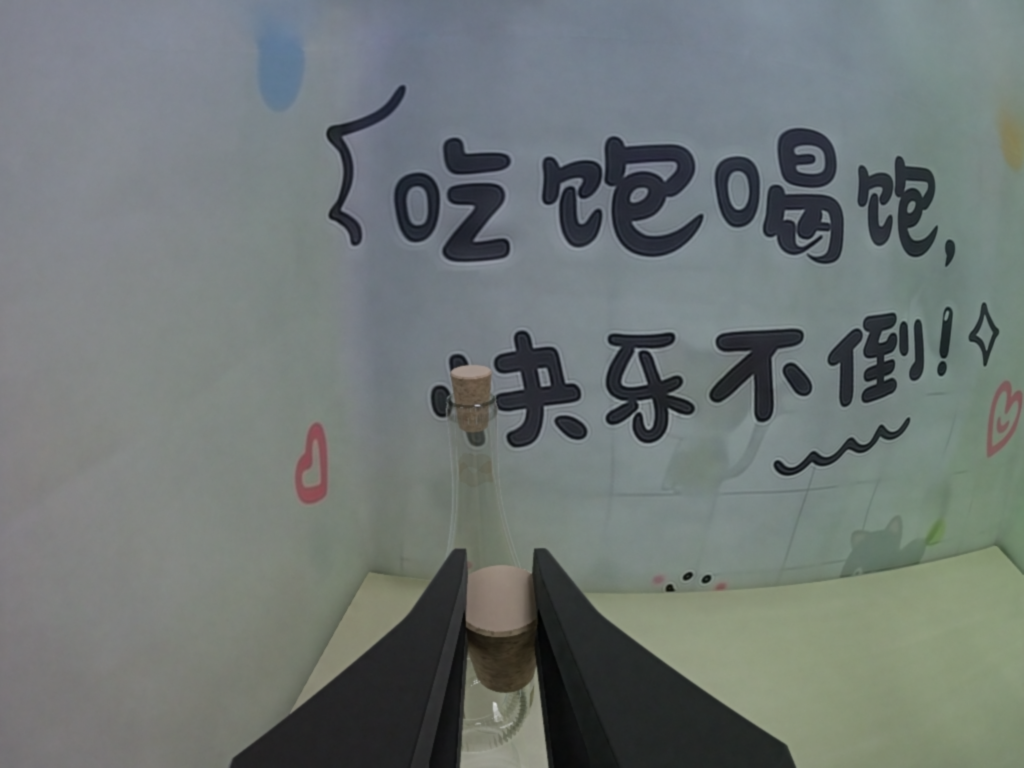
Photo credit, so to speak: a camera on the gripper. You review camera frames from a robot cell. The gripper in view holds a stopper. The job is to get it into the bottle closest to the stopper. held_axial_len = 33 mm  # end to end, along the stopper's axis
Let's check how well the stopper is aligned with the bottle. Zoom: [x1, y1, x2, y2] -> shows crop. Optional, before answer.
[400, 518, 650, 768]
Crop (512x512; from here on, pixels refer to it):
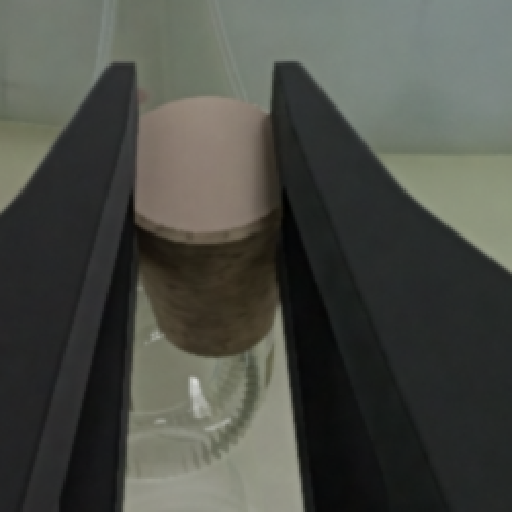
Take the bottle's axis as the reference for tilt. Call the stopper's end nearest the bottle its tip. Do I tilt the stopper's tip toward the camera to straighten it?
Yes.
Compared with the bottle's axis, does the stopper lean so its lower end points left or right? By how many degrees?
1° right
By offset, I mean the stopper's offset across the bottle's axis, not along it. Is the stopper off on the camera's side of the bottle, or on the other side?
the other side
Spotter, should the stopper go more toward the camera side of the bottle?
Yes
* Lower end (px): [215, 310]
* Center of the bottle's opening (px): [142, 344]
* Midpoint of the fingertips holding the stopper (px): [204, 100]
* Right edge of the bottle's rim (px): [224, 337]
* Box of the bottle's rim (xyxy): [61, 282, 223, 410]
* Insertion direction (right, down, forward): [0.02, 0.94, 0.33]
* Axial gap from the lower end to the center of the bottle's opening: 1 mm
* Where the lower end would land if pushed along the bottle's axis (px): [216, 316]
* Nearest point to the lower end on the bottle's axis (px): [141, 338]
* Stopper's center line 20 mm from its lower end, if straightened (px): [211, 222]
